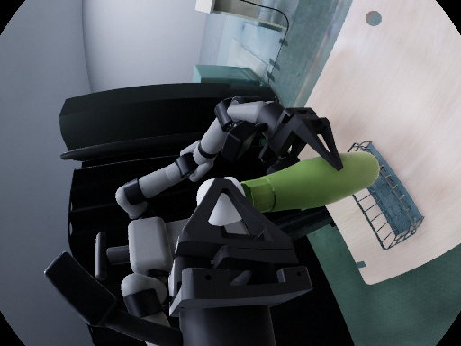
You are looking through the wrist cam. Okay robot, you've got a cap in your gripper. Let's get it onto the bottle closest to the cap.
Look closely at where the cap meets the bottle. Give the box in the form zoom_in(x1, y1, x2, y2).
zoom_in(190, 130, 290, 230)
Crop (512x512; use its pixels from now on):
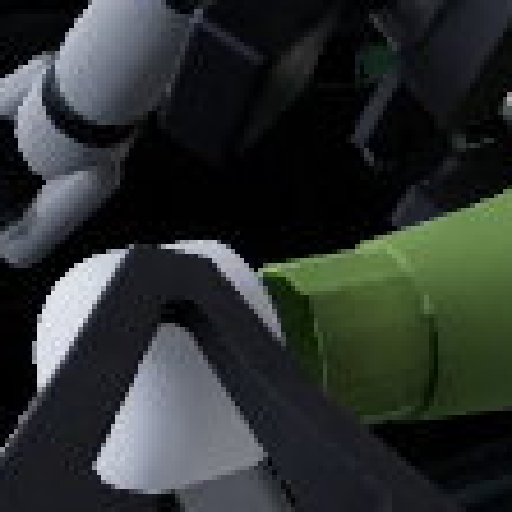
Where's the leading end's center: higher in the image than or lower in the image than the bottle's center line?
Higher
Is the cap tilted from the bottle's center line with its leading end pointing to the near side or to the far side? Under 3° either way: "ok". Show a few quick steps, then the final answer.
If it were straight, the cap would be seen about 69° from end-on
It's seen about 55° from end-on
Its rear end leans 69 - 55 = 14° to the near side, so its leading end points to the far side
So: Far side
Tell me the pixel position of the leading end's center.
(214, 355)
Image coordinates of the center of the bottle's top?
(282, 354)
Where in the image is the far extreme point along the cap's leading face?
(156, 368)
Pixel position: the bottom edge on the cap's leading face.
(239, 468)
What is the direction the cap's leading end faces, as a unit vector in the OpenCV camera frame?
[0.81, -0.09, 0.58]
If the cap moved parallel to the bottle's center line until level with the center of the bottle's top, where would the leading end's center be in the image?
(307, 336)
